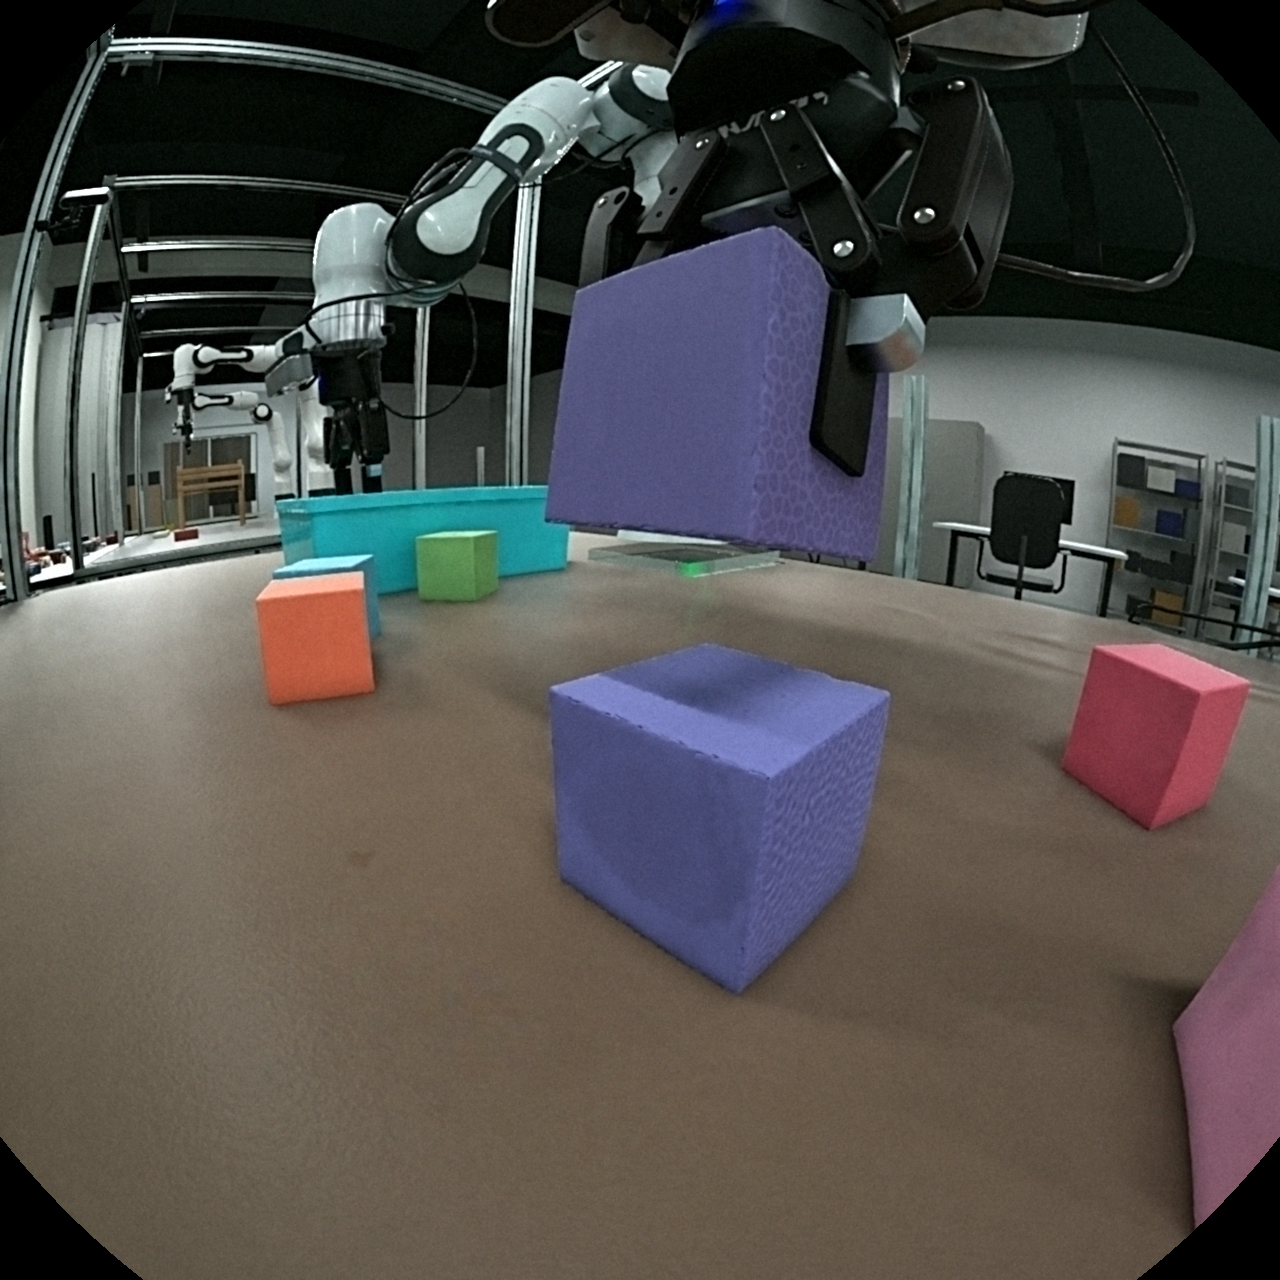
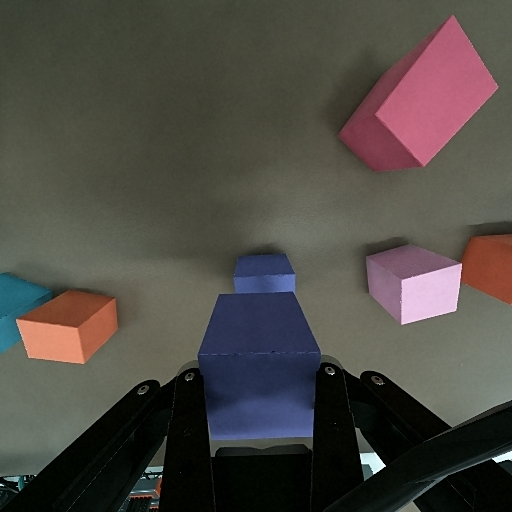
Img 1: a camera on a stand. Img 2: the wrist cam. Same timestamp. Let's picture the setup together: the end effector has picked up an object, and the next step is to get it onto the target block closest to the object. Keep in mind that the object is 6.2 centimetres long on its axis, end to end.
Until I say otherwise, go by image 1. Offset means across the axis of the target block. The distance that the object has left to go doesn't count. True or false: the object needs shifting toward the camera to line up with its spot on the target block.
True
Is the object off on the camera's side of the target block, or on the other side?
the other side
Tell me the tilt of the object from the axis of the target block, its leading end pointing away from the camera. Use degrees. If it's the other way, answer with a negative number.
-6
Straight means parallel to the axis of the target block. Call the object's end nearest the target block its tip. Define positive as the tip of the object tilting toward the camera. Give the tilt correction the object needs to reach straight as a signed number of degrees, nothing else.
-6
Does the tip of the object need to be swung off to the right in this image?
Yes.
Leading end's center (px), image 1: [714, 540]
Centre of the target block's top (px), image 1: [728, 689]
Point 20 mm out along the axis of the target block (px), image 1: [734, 607]
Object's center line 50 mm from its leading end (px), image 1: [735, 344]
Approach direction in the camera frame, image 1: [-0.02, 0.96, 0.27]
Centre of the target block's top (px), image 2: [265, 301]
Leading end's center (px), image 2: [257, 323]
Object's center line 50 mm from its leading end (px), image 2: [259, 379]
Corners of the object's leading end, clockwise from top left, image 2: [218, 293], [293, 289], [292, 350], [225, 353]
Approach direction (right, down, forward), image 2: [-0.02, -0.37, 0.93]
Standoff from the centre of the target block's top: 34.2 mm
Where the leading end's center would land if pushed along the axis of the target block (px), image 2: [256, 299]
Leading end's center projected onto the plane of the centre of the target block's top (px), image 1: [707, 675]
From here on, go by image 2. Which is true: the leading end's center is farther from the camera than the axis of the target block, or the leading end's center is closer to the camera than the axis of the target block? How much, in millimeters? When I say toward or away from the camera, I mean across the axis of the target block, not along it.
Closer, 4.3 mm
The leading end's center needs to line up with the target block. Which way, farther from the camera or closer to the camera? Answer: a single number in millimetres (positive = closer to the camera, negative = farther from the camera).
-4.3
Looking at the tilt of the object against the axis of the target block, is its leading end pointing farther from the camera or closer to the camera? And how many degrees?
Farther, 7 deg
